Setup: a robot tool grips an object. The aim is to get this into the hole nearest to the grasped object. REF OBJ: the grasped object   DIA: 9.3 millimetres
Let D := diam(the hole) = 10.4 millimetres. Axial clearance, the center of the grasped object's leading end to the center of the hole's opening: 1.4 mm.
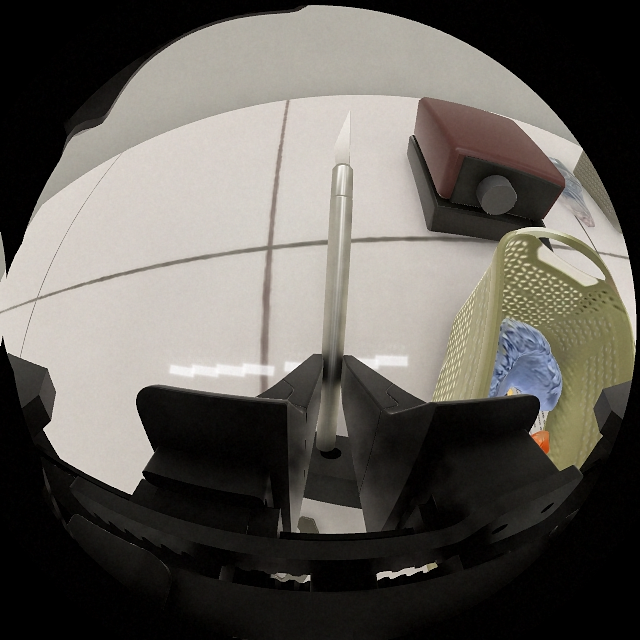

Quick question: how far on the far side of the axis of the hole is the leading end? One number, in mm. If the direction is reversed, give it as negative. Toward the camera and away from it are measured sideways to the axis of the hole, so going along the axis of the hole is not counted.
2.6
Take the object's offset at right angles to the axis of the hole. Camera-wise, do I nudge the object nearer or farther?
nearer
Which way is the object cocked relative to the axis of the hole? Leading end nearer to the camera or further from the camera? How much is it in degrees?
Further, 1°
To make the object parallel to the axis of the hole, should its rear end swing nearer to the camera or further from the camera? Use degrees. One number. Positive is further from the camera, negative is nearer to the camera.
1
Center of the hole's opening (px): (330, 452)
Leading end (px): (325, 447)
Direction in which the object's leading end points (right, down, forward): [-0.05, 0.98, 0.16]
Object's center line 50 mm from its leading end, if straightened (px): (333, 351)
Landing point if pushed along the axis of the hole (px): (325, 449)
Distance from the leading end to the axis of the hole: 3.9 mm
